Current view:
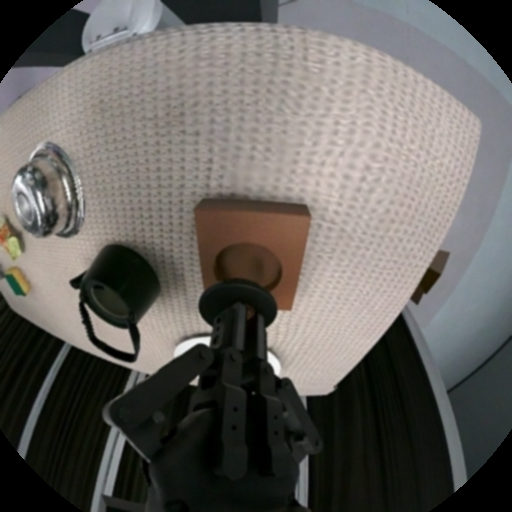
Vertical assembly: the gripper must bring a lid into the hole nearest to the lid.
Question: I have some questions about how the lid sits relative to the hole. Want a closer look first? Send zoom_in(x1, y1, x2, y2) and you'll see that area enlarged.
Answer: zoom_in(180, 210, 310, 340)
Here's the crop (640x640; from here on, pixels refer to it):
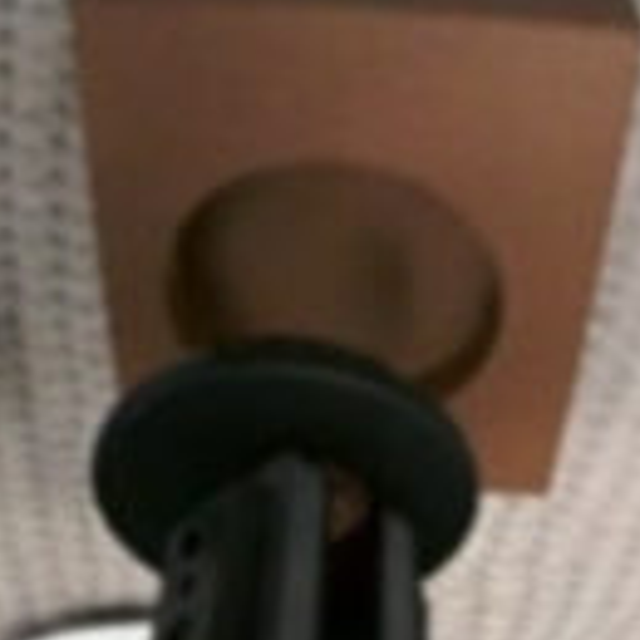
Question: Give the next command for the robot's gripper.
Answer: Swing the lid's back end 3.5° left, pivoting on its leading end. Shift the lid 3 mm right and 6 mm towards the camera. Then push it straight in.
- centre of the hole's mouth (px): (331, 307)
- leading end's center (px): (288, 447)
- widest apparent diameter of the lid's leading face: 301 px
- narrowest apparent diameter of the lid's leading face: 205 px
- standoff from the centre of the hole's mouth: 29 mm
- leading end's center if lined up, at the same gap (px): (313, 424)
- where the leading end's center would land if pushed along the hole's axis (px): (308, 329)
